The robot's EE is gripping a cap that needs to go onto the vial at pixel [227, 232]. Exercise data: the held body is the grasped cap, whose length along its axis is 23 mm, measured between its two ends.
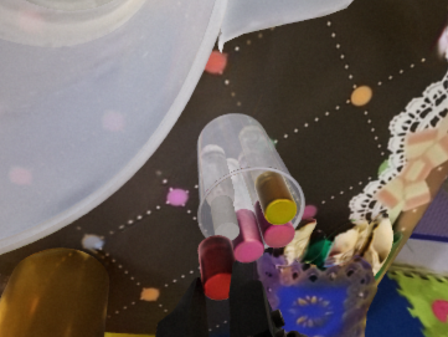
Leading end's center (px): (215, 247)
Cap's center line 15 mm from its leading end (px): (219, 272)
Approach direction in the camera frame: [-0.16, -0.47, 0.87]
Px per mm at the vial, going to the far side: 1.5
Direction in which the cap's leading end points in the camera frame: [-0.17, -0.46, 0.87]
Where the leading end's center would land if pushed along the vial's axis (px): (213, 238)
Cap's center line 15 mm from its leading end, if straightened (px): (219, 272)
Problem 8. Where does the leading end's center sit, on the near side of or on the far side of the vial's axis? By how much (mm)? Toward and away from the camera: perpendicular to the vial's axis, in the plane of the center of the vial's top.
2.2 mm to the far side
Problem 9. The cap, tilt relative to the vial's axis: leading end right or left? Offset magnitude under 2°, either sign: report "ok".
ok
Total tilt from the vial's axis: 1°
